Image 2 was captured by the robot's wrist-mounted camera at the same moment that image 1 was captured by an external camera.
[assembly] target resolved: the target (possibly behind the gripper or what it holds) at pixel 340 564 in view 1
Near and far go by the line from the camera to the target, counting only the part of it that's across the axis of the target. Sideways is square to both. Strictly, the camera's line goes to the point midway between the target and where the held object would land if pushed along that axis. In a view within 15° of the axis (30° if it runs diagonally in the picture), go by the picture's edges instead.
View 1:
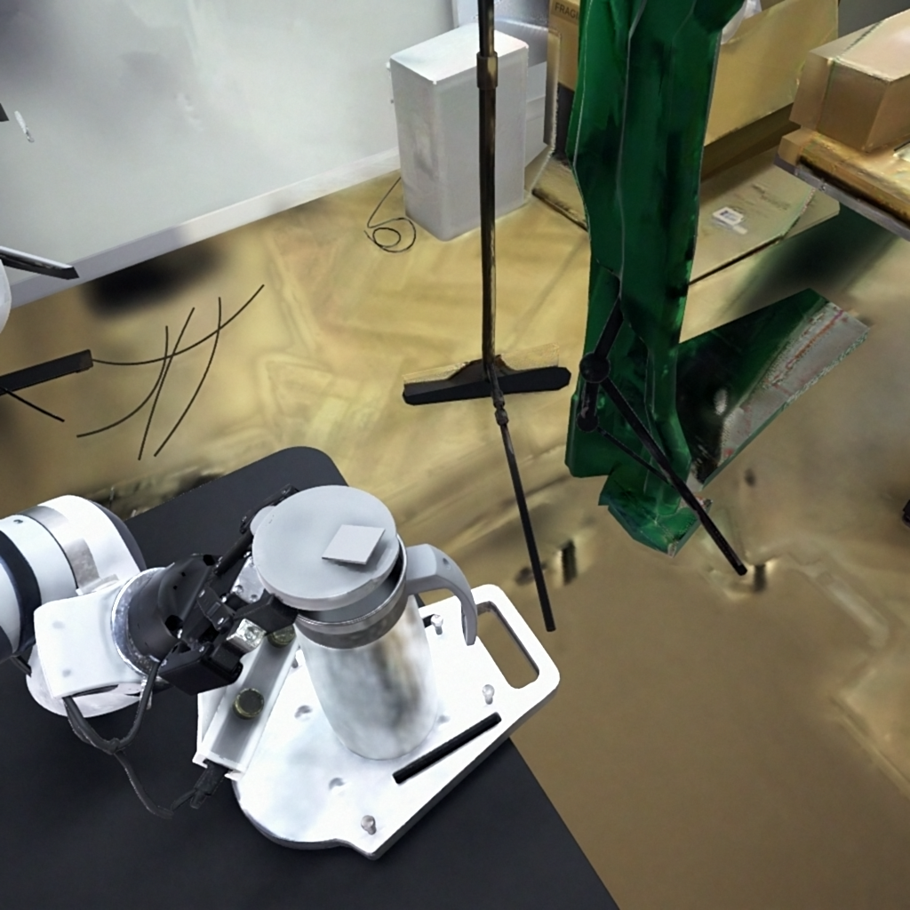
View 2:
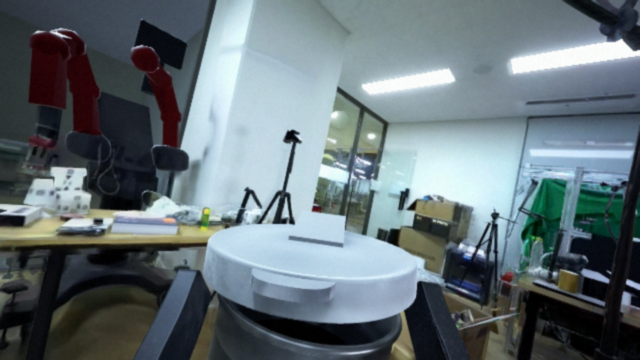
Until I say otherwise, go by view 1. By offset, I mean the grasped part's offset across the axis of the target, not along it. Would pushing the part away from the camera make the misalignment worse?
Yes
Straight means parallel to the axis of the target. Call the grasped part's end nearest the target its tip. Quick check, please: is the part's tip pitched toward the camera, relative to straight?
Yes
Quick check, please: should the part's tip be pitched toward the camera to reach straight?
No
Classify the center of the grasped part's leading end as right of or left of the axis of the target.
left
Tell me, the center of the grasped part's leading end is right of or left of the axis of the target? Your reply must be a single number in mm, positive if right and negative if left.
-4.6
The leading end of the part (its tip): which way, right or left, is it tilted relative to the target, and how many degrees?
Left, 3.3°
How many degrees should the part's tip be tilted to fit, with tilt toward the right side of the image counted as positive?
3.3°
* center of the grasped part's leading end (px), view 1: (327, 550)
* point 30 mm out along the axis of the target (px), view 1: (331, 537)
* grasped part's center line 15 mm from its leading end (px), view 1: (324, 535)
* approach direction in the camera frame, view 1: [0.05, 0.64, 0.77]
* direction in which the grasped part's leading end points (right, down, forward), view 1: [0.02, 0.70, 0.72]
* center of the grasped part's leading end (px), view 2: (311, 270)
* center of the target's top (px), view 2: (310, 287)
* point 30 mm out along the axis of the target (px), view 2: (323, 224)
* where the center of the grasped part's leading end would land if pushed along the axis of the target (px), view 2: (306, 293)
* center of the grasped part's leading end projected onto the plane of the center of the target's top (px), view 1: (330, 559)
